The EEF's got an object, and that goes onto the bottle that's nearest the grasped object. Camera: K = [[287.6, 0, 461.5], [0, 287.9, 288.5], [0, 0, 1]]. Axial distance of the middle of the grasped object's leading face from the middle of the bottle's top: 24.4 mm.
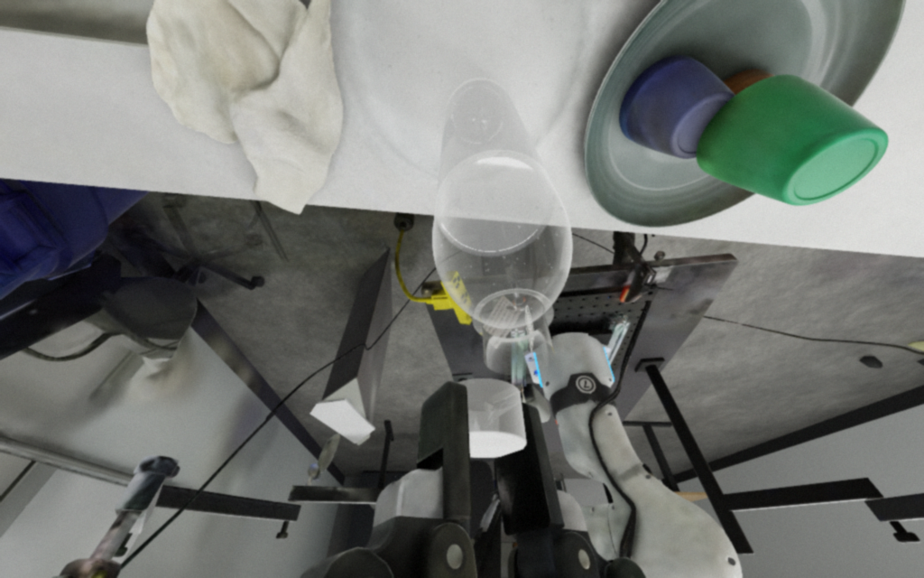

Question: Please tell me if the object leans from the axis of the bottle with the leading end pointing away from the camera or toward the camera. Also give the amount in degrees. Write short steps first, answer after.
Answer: Leading end at (482, 396)
10 mm back along its center line: (482, 423)
If it were straight, that would be at (483, 423)
The difference has a component of 0.1 px toward the camera
At about 1.0 px/mm, that's 0.1 / 1.0 = 0.1 mm
Its back end leans asin(0.1 / 10) = 1° that way, so its leading end points away from the camera
Final answer: away, 1°

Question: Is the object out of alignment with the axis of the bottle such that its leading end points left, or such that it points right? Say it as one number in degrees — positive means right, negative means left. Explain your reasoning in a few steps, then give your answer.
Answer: Leading end at (482, 396)
10 mm back along its center line: (482, 423)
If it were straight, that would be at (483, 423)
The difference has a component of 0.7 px left
At about 2.73 px/mm, that's 0.7 / 2.73 = 0.3 mm
Its back end leans asin(0.3 / 10) = 2° that way, so its leading end points right
Final answer: +2

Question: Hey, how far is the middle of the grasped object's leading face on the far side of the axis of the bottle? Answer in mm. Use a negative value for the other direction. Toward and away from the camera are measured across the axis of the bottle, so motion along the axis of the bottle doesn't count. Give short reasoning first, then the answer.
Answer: Leading end at (482, 396), bottle at (512, 320)
Gap along the axis ≈ 24.4 mm
Pushed straight on, it lands at (478, 343)
Its miss has a component of 19.3 px away from the camera
Scale that way ≈ 1.36 px/mm
Offset = 19.3 / 1.36 = 14.2 mm
Final answer: +14.2
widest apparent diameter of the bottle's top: 82 px
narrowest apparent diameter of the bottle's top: 49 px
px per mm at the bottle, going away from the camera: 1.5
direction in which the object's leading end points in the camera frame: [0.02, -0.72, 0.70]
